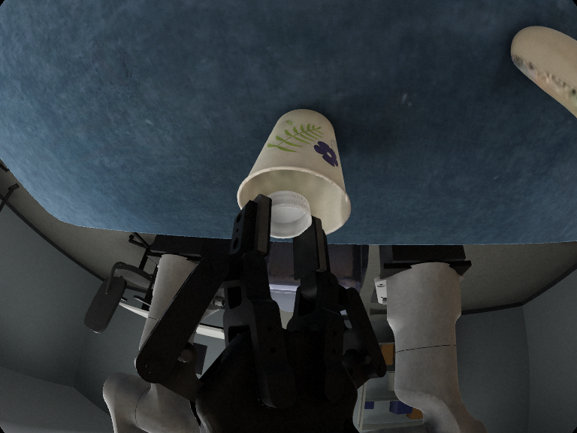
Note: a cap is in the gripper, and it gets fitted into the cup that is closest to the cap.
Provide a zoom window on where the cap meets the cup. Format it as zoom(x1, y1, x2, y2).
zoom(200, 110, 400, 310)
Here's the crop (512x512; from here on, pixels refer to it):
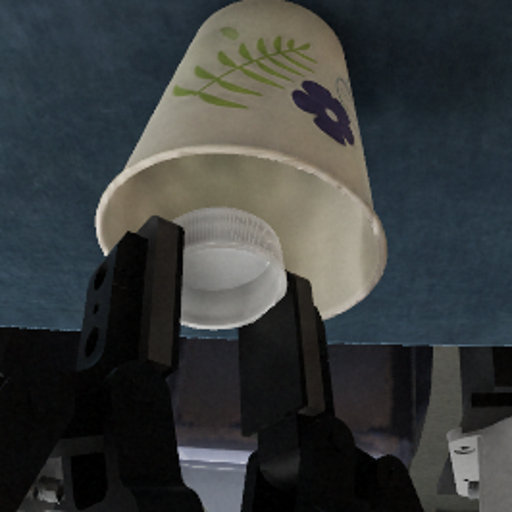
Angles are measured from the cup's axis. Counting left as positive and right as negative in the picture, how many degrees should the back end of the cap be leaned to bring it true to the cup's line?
10°
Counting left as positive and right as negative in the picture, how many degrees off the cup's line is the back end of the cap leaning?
-10°
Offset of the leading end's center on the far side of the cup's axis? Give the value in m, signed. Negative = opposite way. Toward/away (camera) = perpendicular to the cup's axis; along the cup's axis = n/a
-0.0049
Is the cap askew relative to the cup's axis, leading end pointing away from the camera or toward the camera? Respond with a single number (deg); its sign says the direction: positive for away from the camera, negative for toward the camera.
5
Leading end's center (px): (215, 248)
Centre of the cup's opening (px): (238, 254)
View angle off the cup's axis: 53°
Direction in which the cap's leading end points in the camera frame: [-0.06, -0.77, 0.64]
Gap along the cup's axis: 0.0030 m
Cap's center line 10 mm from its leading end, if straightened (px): (209, 281)
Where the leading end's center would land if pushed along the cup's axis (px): (217, 238)
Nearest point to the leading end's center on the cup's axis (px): (237, 263)
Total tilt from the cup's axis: 12°
